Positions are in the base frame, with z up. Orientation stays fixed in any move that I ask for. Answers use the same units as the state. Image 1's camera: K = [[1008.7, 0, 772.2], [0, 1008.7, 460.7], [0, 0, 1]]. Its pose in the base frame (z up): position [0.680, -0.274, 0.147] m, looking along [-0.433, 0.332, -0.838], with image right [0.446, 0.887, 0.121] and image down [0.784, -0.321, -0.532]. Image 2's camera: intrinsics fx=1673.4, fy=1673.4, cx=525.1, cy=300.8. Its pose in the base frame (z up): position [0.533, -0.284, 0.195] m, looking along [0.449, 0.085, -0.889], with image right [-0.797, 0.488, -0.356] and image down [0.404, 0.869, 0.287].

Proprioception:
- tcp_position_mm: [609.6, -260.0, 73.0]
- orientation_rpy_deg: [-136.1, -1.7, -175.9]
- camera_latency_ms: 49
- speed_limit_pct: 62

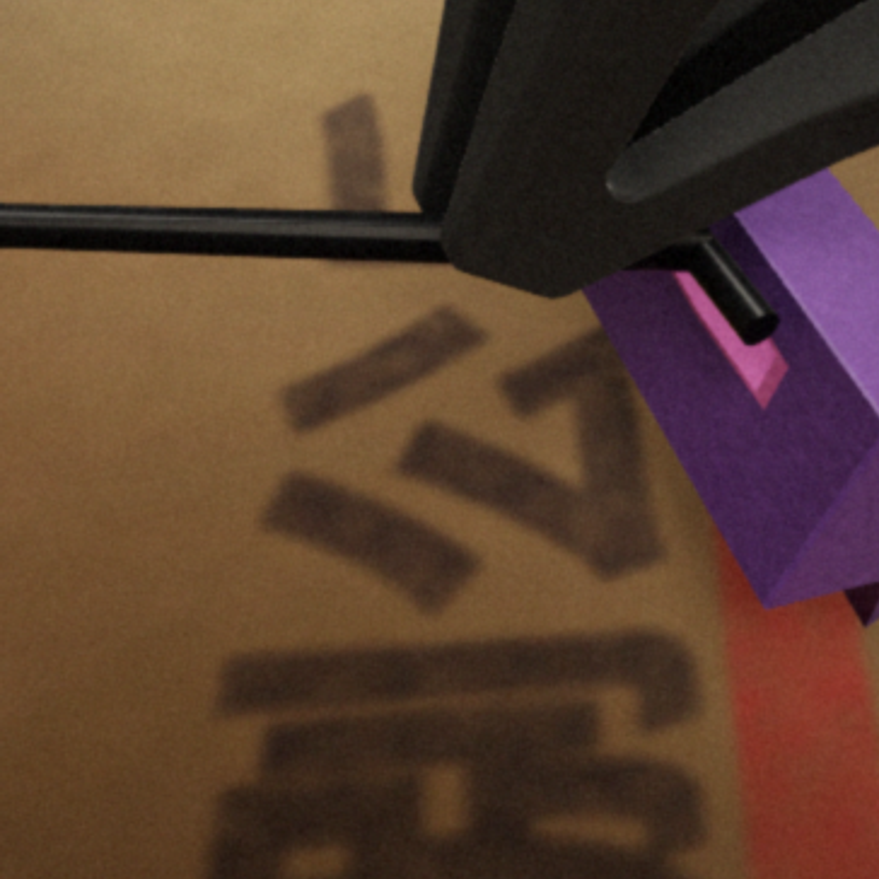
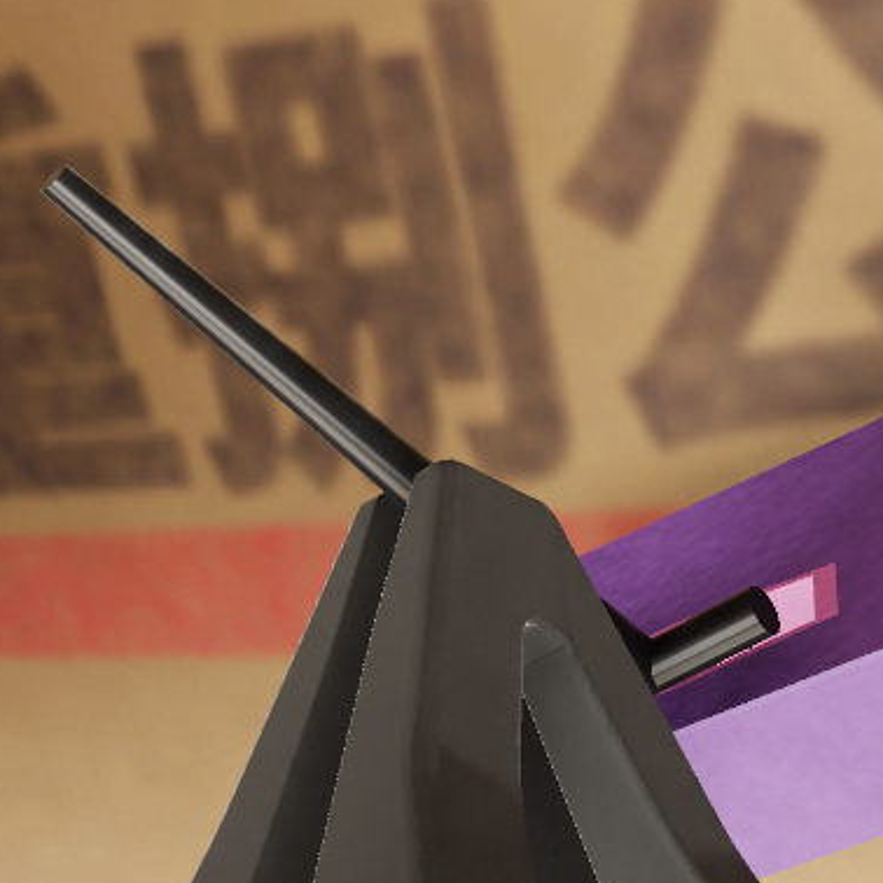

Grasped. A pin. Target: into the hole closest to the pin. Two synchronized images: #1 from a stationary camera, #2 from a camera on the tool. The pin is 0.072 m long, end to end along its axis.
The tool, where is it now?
[609.6, -260.0, 73.0]
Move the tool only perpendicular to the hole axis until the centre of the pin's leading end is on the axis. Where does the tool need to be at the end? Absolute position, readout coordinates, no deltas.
[609.6, -262.4, 66.7]
